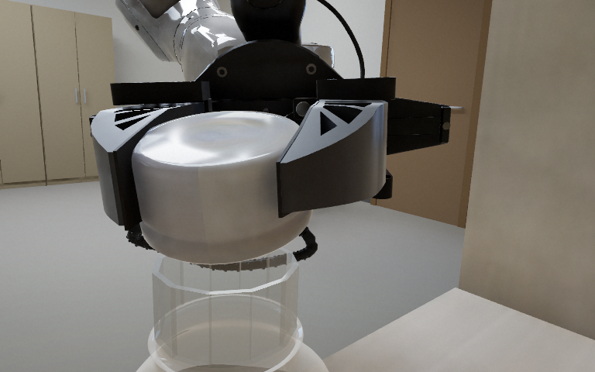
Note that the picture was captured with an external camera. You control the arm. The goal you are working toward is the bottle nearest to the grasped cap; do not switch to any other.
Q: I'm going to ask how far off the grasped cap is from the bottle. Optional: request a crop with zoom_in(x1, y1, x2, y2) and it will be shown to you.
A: zoom_in(150, 120, 390, 360)
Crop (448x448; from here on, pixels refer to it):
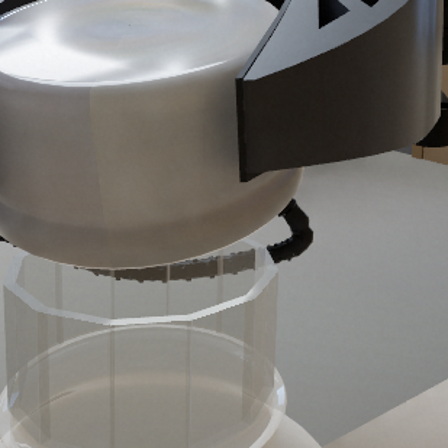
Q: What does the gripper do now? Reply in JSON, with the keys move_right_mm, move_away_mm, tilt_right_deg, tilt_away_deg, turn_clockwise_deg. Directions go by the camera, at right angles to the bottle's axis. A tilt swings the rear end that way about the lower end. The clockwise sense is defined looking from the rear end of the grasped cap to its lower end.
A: {"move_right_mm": -0.4, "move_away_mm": -1.9, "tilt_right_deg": 6, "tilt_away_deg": 15, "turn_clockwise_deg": 0}
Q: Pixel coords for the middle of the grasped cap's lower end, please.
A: (148, 173)
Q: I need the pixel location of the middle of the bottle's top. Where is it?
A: (145, 263)
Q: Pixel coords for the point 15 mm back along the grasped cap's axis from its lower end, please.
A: (135, 69)
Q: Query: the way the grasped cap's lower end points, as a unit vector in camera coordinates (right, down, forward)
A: [0.03, 0.89, 0.46]
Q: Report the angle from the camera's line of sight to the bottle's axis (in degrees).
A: 68
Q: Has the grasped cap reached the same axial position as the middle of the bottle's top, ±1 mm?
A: No
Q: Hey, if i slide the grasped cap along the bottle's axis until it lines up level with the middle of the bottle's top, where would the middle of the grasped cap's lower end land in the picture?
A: (148, 257)
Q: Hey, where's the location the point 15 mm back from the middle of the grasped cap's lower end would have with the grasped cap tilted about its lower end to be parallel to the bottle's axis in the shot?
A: (149, 60)
